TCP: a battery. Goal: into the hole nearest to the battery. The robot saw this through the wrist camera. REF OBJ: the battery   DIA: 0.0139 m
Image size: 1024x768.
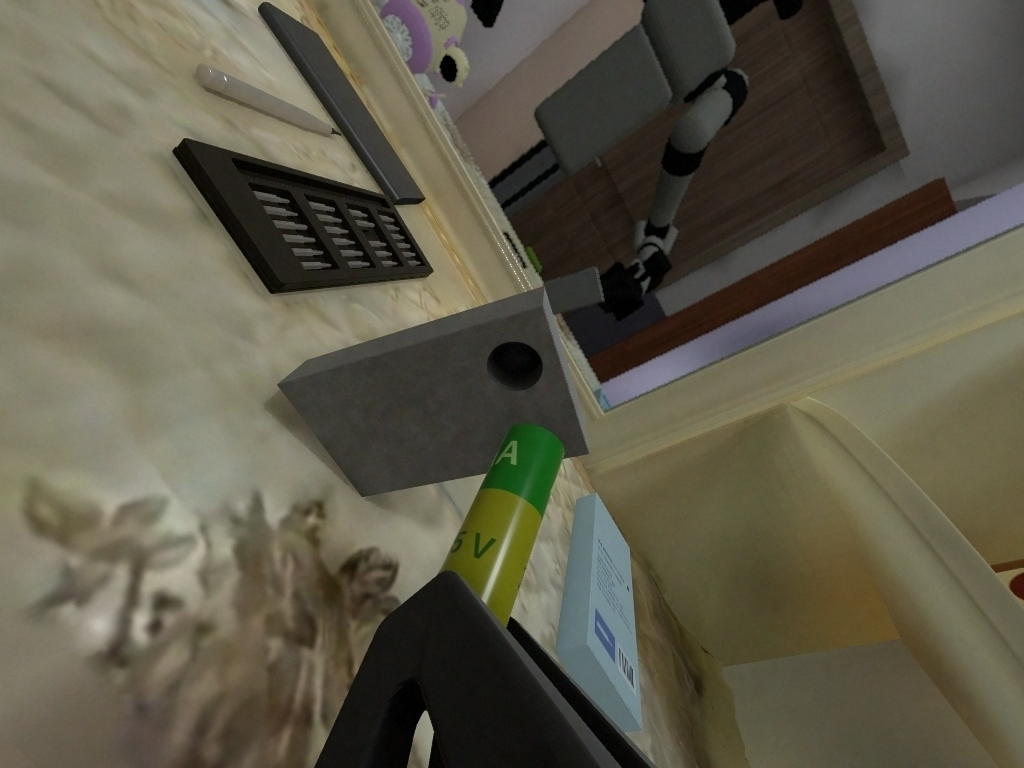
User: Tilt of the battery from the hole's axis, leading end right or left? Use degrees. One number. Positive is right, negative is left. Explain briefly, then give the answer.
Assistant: Leading end at (536, 439)
50 mm back along its center line: (427, 705)
If it were straight, that would be at (520, 714)
The difference has a component of 95.7 px left
At about 7.68 px/mm, that's 95.7 / 7.68 = 12.5 mm
Its back end leans asin(12.5 / 50) = 14° that way, so its leading end points right
=> +14
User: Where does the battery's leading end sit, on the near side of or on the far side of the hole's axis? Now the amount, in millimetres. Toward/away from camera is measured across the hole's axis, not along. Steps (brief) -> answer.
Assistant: Leading end at (536, 439), hole at (514, 367)
Gap along the axis ≈ 29.8 mm
Pushed straight in, it lands at (540, 376)
Its miss has a component of 5.6 px to the far side
Scale that way ≈ 2.91 px/mm
Offset = 5.6 / 2.91 = 1.9 mm
=> far side, 1.9 mm
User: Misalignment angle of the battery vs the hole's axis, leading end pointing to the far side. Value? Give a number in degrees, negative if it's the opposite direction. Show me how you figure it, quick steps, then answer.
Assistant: If it were straight, the battery would be seen about 40° from end-on
It's seen about 54° from end-on
Its back end leans 54 - 40 = 14° to the far side, so its leading end points to the near side
=> -14
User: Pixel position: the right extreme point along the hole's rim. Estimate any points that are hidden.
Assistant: (542, 370)
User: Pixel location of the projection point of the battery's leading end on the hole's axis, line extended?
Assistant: (503, 429)
